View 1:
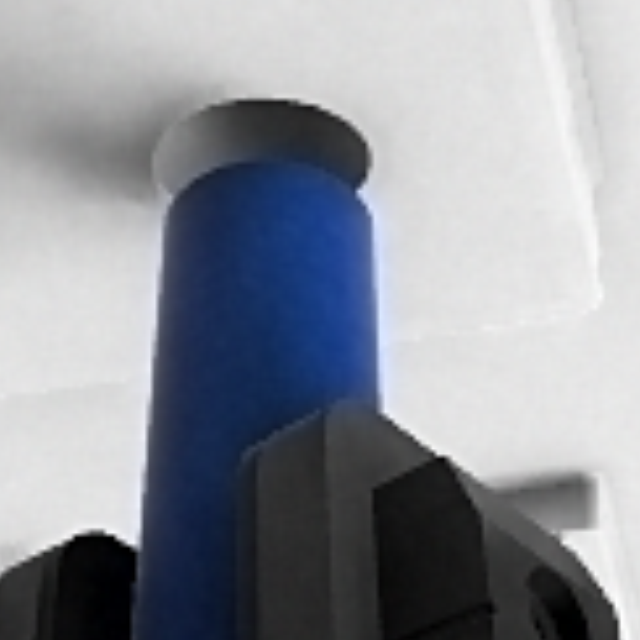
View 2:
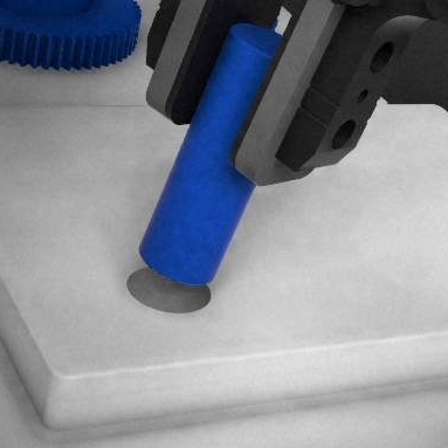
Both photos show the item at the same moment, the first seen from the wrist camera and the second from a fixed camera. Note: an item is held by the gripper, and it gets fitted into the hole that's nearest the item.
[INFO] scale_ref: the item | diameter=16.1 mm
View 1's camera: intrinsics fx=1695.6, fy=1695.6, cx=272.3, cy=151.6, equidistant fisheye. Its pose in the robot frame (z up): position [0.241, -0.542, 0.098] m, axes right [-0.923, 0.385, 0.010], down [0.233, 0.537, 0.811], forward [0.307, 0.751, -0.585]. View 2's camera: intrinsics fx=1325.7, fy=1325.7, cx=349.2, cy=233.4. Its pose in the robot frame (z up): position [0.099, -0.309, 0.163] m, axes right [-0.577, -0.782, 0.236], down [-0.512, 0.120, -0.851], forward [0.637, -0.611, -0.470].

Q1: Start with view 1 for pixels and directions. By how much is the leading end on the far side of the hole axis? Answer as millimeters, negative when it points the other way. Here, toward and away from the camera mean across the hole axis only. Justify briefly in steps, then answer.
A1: View 1: leading end at [268, 231], hole at [262, 165]
View 2: leading end at [176, 263], hole at [169, 288]
Let g be the gap along the axis, d the offset away from view 1's camera, and s the offset to the right in view 1
s ≈ 0.5 mm
In view 1 it looks 5.0 mm out along the axis: 0.82 g + 0.58 d = 5.0
In view 2 it looks 0.4 mm across the axis (right is positive): -0.97 d + 0.23 s = 0.4
Solving: g = 6.3 mm, d = -0.3 mm
So: -0.3
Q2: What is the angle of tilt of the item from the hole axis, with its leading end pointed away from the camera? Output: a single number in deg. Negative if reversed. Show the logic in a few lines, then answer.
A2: If it were straight, the item would be seen about 57° from end-on
It's seen about 46° from end-on
Its tail end leans 57 - 46 = 11° towards the camera, so its leading end points away from the camera
So: 11
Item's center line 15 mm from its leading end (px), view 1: [265, 384]
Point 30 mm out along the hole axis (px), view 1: [265, 519]
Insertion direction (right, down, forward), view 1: [-0.01, -0.81, 0.59]
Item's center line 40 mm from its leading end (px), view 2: [253, 86]
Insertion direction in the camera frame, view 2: [-0.24, 0.85, 0.47]
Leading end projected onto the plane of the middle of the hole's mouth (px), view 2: [170, 289]
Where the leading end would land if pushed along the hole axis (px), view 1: [268, 163]
